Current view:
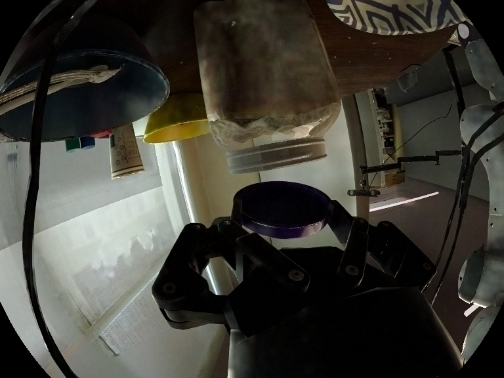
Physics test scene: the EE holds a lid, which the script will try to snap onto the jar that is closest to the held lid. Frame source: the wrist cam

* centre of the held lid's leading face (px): (283, 198)
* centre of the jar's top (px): (277, 164)
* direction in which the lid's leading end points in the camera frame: [0.00, -0.92, -0.38]
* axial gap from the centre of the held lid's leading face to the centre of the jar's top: 32.1 mm
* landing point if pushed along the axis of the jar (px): (278, 164)
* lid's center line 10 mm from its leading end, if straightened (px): (285, 208)
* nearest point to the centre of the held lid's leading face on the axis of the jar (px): (283, 199)
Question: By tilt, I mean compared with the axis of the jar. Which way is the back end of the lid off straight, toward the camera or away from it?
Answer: Away from the camera, by 11°.
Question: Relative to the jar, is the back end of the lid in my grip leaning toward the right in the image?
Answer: No
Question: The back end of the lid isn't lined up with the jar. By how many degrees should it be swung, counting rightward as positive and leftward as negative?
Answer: +11°
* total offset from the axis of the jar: 4.3 mm
